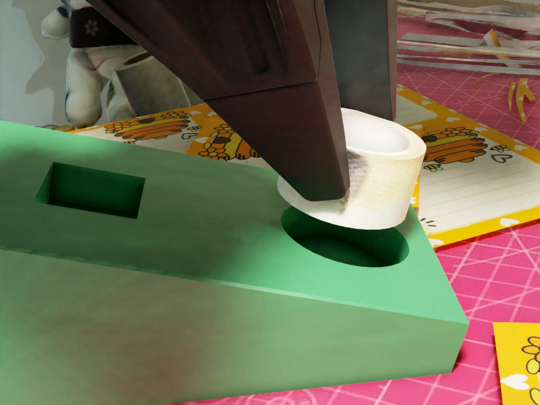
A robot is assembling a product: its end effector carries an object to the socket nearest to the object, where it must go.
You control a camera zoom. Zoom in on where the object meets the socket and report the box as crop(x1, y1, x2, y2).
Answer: crop(240, 90, 490, 340)
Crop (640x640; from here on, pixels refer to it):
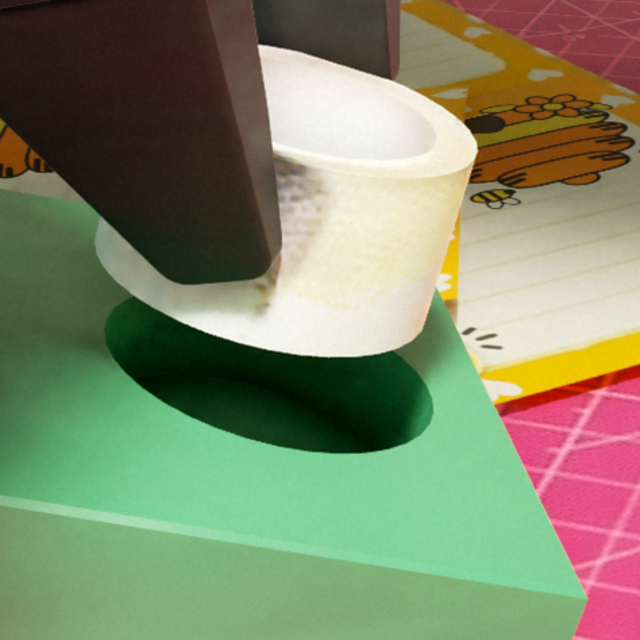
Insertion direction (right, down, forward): [-0.21, 0.89, 0.41]
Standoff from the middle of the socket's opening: 0.96 cm
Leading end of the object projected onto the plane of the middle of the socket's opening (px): (237, 356)
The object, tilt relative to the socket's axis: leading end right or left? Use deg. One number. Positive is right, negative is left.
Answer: 0.7
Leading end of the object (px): (260, 274)
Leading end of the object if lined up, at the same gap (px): (292, 283)
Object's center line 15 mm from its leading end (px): (296, 140)
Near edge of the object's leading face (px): (239, 342)
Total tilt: 0.7 degrees
